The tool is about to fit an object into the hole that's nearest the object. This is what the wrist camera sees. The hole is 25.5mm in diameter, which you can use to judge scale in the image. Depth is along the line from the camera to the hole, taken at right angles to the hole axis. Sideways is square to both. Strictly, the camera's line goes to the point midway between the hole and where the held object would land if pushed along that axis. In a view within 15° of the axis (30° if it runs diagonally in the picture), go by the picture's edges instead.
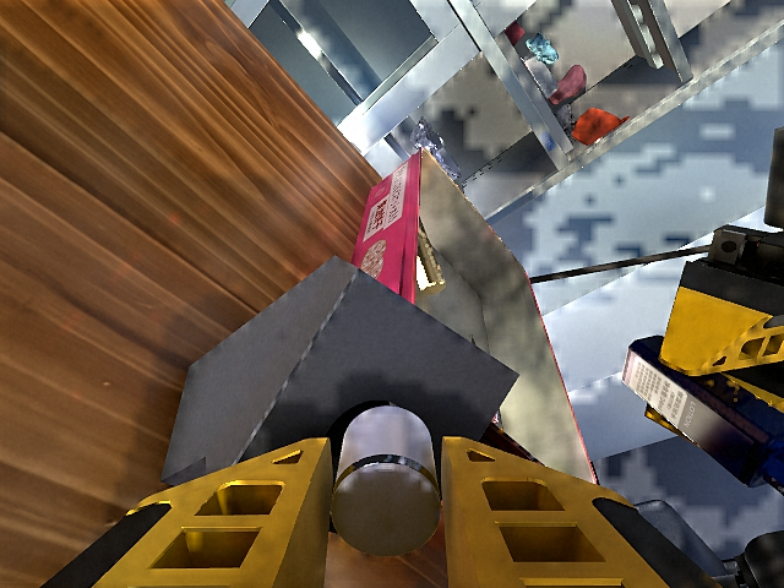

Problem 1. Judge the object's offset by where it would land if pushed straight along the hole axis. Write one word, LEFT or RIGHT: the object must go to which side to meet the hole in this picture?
LEFT
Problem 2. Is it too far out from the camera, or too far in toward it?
Too far in toward the camera, 4.5 mm.
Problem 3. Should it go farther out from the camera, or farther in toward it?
Farther out from the camera, 4.5 mm.
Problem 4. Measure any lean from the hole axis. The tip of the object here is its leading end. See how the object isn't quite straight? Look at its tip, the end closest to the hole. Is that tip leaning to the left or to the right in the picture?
Right
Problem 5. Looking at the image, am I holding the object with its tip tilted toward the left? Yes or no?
No
